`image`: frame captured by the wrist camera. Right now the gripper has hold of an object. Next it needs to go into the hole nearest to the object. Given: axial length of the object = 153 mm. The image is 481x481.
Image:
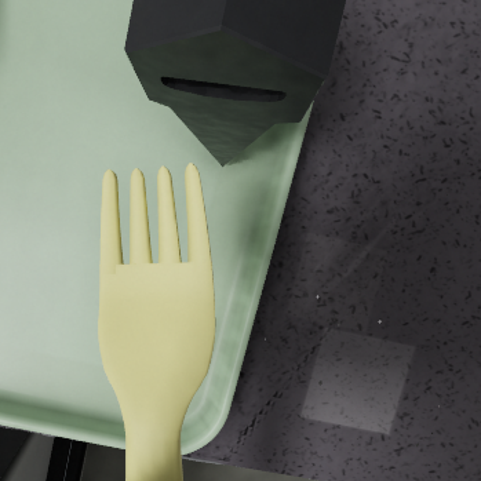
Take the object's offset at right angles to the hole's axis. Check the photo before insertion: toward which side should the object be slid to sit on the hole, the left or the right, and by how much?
The right, 12 mm
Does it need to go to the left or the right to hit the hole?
right
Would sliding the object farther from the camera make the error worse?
No
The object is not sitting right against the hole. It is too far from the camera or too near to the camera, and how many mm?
Too near to the camera, by 7 mm.
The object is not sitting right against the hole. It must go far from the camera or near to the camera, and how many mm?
Far from the camera, by 7 mm.
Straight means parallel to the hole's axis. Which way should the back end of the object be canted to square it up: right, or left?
It should be canted left.
